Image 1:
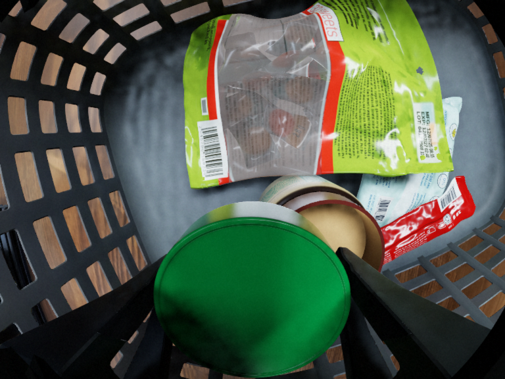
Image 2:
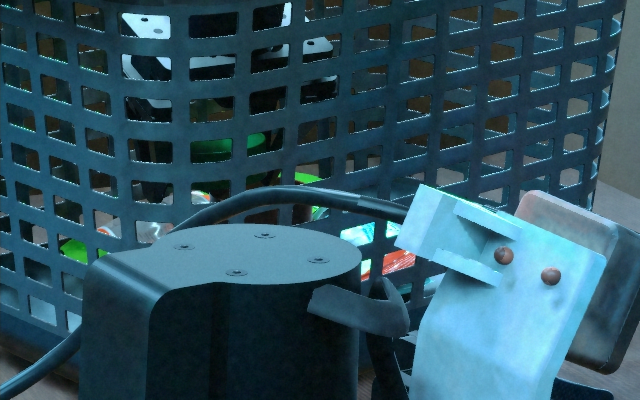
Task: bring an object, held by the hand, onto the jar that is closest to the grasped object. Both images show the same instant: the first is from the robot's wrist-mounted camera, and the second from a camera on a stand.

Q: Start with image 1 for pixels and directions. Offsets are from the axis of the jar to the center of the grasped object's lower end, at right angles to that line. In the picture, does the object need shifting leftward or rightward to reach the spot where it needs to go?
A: It needs shifting rightward.

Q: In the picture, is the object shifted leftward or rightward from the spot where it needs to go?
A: It's shifted leftward.

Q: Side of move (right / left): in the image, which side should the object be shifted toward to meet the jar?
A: Right

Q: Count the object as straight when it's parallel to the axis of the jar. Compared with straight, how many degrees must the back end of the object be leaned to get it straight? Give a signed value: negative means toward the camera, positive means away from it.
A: +2°
